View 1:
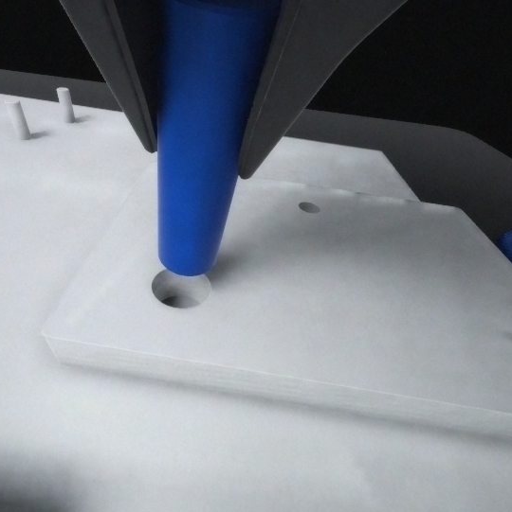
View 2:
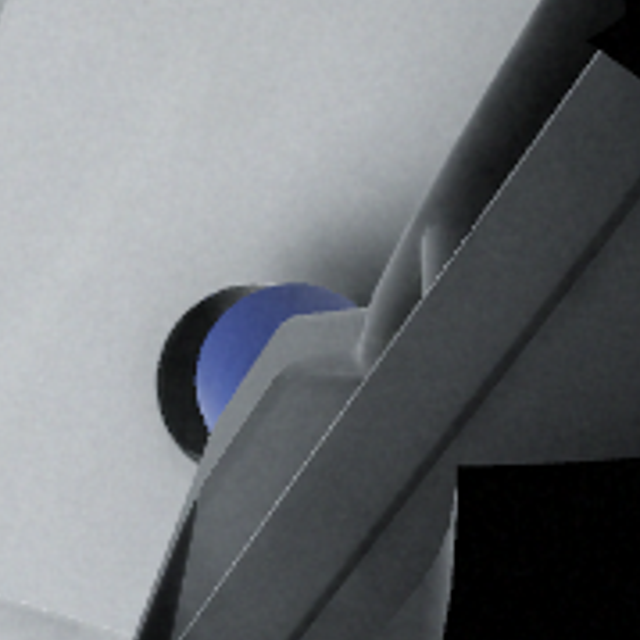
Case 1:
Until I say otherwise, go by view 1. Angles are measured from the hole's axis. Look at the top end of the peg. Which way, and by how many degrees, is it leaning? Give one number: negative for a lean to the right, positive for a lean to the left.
-2.3°

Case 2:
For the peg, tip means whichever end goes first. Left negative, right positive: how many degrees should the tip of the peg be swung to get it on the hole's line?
2.3°

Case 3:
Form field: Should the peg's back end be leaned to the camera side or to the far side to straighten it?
The back end should be leaned 9.6° to the far side.

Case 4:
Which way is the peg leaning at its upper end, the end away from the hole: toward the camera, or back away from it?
Toward the camera

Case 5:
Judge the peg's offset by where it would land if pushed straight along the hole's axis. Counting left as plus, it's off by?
-1.1 mm

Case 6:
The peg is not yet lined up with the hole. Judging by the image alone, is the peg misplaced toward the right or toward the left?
Toward the right

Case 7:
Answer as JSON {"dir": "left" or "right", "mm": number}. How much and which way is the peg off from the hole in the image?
{"dir": "right", "mm": 1.1}

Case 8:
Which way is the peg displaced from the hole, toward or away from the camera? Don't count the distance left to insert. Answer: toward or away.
away

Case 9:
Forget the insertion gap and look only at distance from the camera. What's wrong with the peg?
Too far from the camera.

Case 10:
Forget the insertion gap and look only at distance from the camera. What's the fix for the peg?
Move it toward the camera.
